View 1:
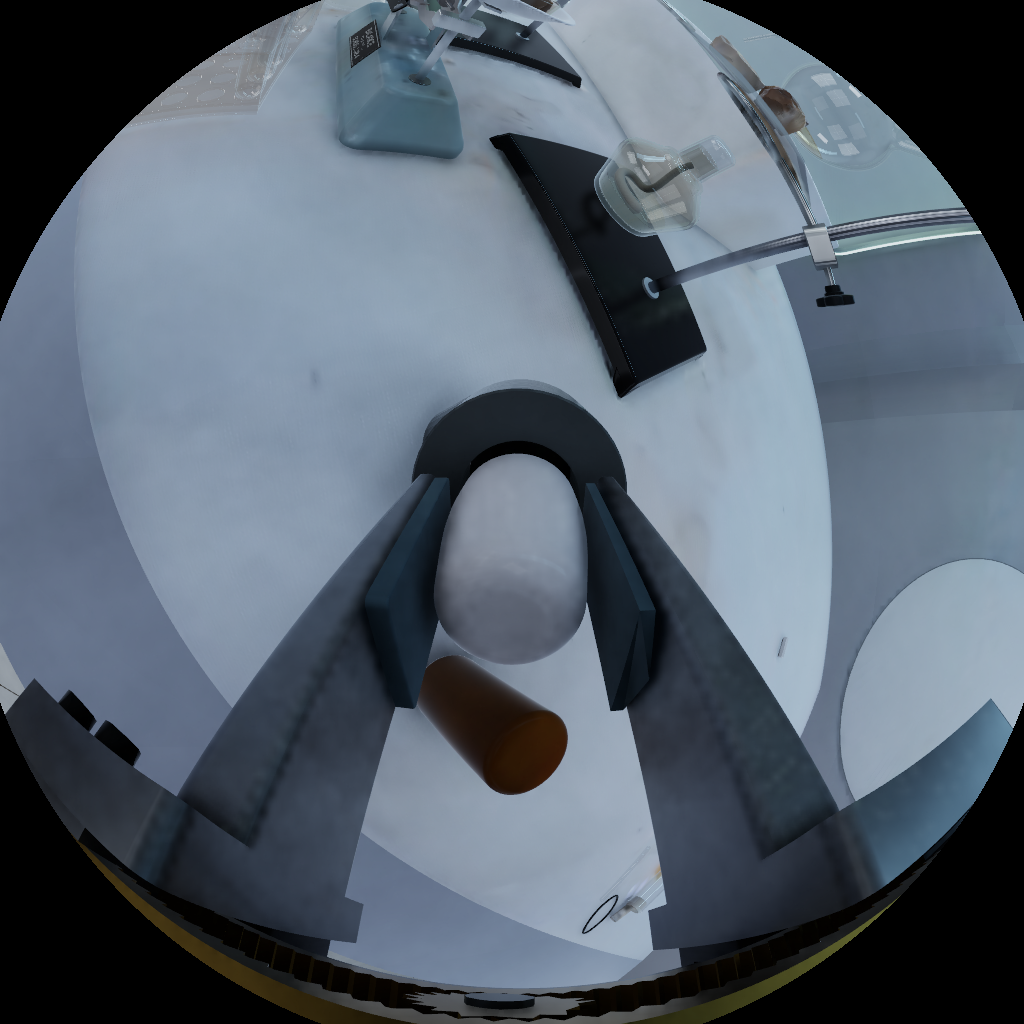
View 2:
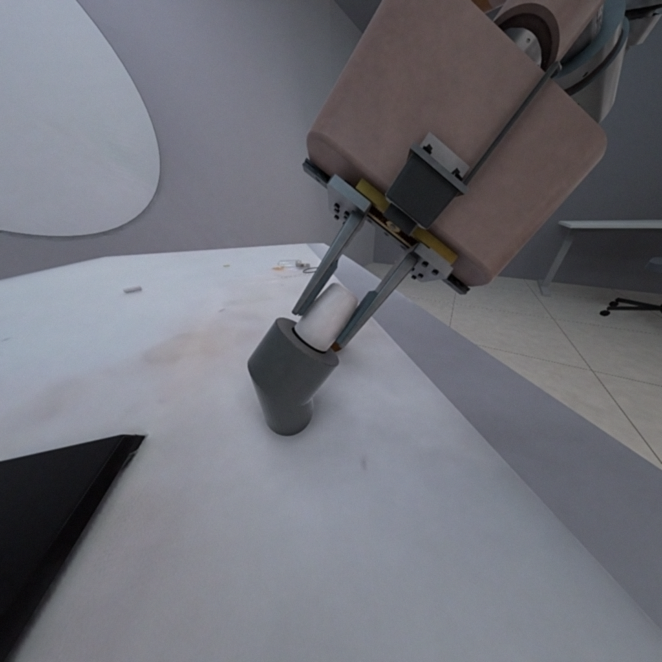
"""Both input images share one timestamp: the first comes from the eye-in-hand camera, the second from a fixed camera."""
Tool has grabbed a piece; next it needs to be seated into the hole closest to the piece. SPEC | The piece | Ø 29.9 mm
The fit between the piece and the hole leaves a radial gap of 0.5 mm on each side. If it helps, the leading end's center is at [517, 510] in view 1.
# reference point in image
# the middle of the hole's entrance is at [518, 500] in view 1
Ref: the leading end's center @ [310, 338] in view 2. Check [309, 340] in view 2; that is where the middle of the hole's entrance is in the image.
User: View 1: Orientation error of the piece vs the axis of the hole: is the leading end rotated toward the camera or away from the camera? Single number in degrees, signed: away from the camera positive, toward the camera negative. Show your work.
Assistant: Leading end at [517, 510]
30 mm back along its center line: [512, 573]
If it were straight, that would be at [514, 577]
The difference has a component of 4.0 px toward the camera
At about 4.65 px/mm, that's 4.0 / 4.65 = 0.9 mm
Its rear end leans asin(0.9 / 30) = 2° that way, so its leading end points away from the camera
Final answer: 2
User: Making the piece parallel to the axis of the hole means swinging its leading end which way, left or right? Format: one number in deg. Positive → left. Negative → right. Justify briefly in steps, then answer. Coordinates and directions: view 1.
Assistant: Leading end at [517, 510]
30 mm back along its center line: [512, 573]
If it were straight, that would be at [514, 577]
The difference has a component of 2.0 px left
At about 5.59 px/mm, that's 2.0 / 5.59 = 0.4 mm
Its rear end leans asin(0.4 / 30) = 1° that way, so its leading end points right
Final answer: 1
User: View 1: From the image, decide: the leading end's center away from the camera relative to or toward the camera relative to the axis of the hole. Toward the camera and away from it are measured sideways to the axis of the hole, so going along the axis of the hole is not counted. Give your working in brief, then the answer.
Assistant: View 1: leading end at [517, 510], hole at [518, 500]
View 2: leading end at [310, 338], hole at [309, 340]
Let g be the gap along the axis, d the offset away from view 1's camera, and s the offset to the right in view 1
s ≈ -0.1 mm
In view 1 it looks 2.5 mm out along the axis: 0.37 g + 0.93 d = 2.5
In view 2 it looks 1.8 mm out along the axis: 0.96 g + 0.27 d = 1.8
Solving: g = 1.3 mm, d = 2.2 mm
Final answer: Away
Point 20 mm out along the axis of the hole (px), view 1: [516, 537]
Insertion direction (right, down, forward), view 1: [0.04, -0.40, 0.92]
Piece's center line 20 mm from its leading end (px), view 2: [327, 317]
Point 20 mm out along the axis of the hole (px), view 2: [325, 318]
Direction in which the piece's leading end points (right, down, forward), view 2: [-0.61, 0.77, 0.20]
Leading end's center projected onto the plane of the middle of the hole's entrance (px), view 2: [310, 339]
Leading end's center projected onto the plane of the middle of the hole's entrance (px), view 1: [517, 508]
